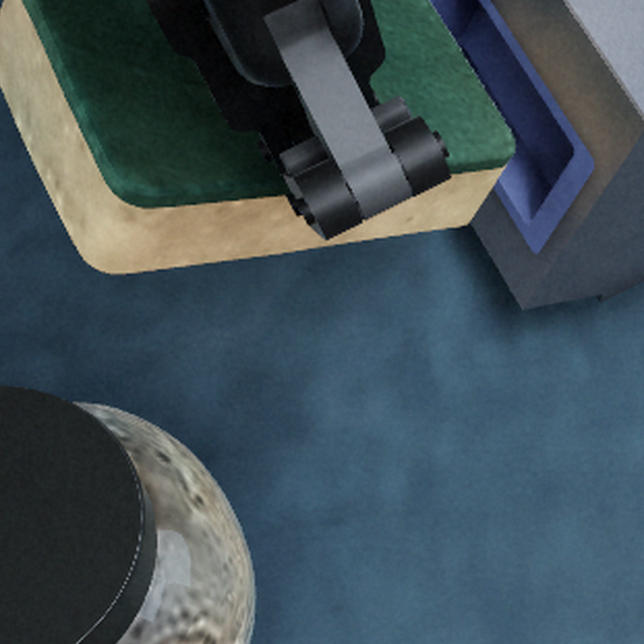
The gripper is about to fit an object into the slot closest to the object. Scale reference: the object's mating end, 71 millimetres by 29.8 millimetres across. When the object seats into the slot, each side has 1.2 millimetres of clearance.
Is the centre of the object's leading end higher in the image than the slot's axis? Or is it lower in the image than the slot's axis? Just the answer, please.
Higher
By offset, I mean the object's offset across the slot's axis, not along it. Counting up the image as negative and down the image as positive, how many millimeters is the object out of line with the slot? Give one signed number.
-1.4 mm
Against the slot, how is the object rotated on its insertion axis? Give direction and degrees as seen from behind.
Clockwise 2°
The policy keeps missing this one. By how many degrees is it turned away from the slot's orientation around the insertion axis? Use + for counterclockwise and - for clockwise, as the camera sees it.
-2°
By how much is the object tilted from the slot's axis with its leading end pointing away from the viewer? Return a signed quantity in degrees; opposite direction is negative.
3
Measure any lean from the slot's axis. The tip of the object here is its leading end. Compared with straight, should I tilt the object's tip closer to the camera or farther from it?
Closer to the camera.
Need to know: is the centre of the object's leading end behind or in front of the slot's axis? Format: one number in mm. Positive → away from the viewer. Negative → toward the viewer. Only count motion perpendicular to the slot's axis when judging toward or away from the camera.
-5.3
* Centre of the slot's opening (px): (490, 93)
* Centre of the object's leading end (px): (443, 91)
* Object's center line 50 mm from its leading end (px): (284, 99)
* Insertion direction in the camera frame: [0.74, -0.18, 0.65]
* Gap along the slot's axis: 20.0 mm
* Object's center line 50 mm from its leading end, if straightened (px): (279, 101)
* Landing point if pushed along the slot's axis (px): (501, 87)
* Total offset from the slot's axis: 5.5 mm
